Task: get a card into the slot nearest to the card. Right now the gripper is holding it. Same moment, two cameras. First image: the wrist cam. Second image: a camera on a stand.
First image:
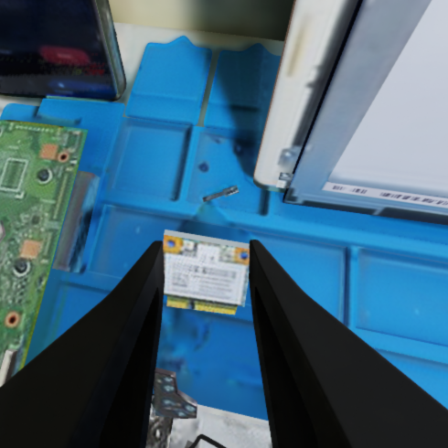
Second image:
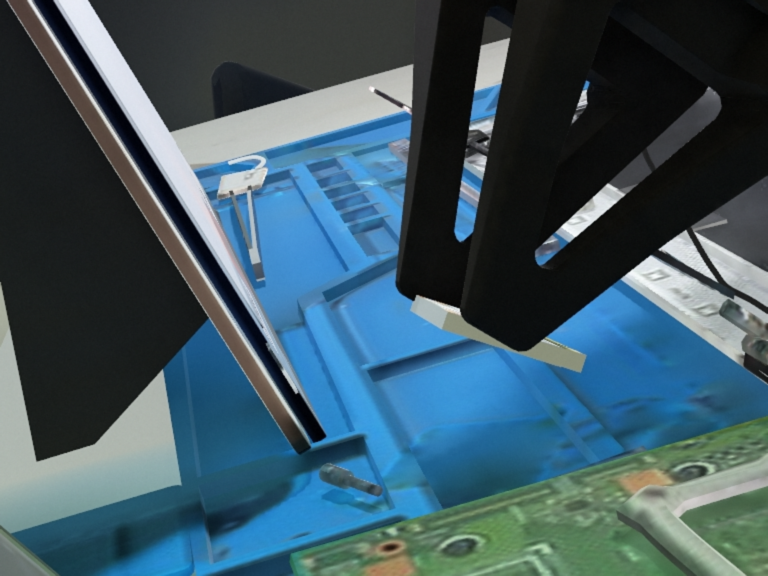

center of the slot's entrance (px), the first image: [213, 259]
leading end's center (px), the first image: [204, 270]
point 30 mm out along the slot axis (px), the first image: [209, 258]
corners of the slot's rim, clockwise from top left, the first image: [104, 203], [347, 246], [345, 326], [85, 271]
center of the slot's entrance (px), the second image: [489, 438]
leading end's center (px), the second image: [491, 340]
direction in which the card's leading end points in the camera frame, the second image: [-0.32, 0.95, 0.04]
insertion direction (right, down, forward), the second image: [0.23, 0.92, 0.31]
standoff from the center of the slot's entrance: 0.0200 m
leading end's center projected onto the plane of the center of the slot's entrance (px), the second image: [512, 434]
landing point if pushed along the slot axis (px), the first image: [208, 269]
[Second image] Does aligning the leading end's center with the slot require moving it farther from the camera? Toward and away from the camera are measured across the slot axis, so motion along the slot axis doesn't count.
yes
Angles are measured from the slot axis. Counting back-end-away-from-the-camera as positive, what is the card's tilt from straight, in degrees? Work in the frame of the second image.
17 degrees
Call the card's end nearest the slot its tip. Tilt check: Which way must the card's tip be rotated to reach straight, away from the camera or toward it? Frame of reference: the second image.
The tip must be rotated 17° away from the camera.
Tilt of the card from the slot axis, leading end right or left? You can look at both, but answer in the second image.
left
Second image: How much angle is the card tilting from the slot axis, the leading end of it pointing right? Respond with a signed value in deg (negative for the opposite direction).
-32
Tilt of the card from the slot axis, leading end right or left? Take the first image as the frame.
left
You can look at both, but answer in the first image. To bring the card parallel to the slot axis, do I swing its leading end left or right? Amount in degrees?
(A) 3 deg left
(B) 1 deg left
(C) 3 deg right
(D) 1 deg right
C
